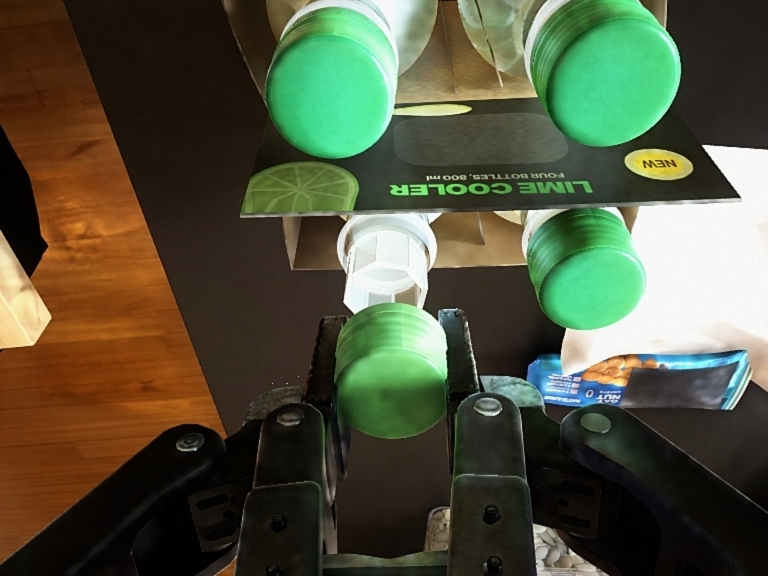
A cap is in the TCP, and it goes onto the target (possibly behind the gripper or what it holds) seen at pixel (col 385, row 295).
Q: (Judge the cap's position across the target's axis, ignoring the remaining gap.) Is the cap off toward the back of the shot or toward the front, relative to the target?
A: Toward the back

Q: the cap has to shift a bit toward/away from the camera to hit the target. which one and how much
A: toward, 6.2 mm

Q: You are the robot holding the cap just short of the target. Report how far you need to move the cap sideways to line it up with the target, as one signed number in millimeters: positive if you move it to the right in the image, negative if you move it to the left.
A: -2.0 mm

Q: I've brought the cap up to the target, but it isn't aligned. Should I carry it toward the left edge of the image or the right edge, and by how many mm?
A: The left edge, 2.0 mm

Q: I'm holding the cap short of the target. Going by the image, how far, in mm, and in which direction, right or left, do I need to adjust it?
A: 2.0 mm, left

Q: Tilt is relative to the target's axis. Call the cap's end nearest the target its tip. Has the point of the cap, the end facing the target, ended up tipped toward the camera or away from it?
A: Away from it

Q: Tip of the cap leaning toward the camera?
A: No
